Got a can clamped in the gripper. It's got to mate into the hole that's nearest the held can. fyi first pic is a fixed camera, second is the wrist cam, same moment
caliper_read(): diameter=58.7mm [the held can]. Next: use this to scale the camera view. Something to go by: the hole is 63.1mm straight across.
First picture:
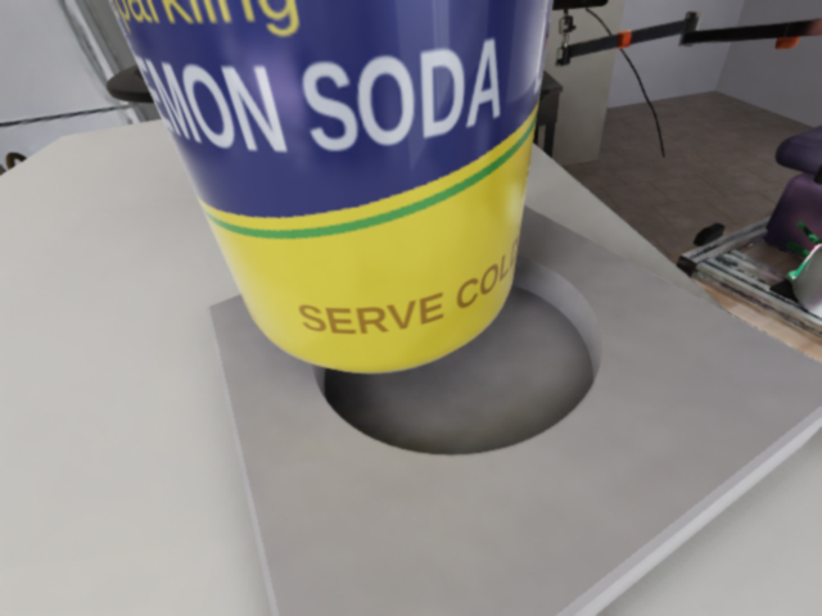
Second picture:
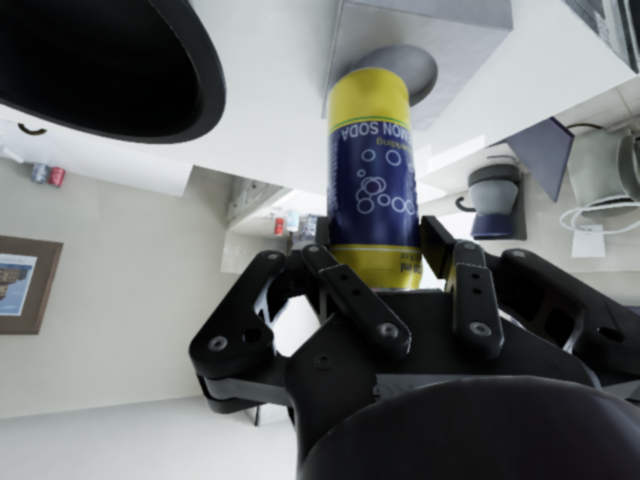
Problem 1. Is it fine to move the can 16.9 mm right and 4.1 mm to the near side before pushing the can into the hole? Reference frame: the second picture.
No. Tilt the can's tail end 4° left, pivoting on its leading end. Then make that move, and guide it straight in.
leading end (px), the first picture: (383, 291)
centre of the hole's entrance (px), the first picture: (449, 324)
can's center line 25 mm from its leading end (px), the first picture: (370, 195)
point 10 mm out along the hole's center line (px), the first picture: (447, 290)
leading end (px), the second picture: (366, 95)
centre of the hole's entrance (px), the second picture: (390, 84)
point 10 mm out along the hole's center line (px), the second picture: (389, 96)
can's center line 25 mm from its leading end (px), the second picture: (367, 124)
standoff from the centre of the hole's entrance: 4.3 mm
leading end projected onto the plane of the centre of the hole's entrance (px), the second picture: (366, 90)
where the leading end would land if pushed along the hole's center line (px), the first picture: (386, 305)
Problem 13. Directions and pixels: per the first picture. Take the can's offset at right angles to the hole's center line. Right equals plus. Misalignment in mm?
-14.1 mm
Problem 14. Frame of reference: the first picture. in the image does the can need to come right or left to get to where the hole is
right
